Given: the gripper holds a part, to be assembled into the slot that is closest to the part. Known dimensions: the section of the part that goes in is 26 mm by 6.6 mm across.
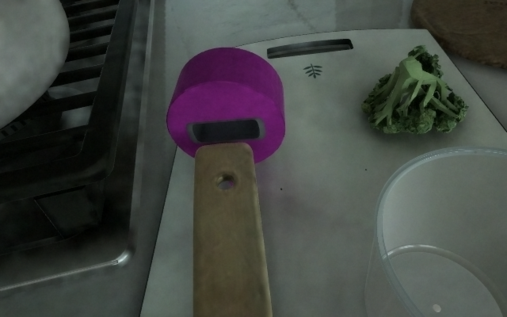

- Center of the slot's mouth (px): (226, 131)
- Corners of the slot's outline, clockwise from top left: (190, 124), (257, 119), (260, 137), (197, 142)
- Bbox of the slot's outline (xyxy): [190, 119, 260, 142]
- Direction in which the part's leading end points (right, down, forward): [-0.09, -0.84, 0.54]
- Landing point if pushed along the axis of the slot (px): (225, 131)

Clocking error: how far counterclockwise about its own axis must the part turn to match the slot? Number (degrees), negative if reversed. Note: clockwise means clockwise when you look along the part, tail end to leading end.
+7

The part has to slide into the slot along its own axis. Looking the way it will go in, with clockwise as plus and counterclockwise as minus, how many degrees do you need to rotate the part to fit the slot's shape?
-7°

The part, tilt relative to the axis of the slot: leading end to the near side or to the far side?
Near side
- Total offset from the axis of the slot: 0.000 m
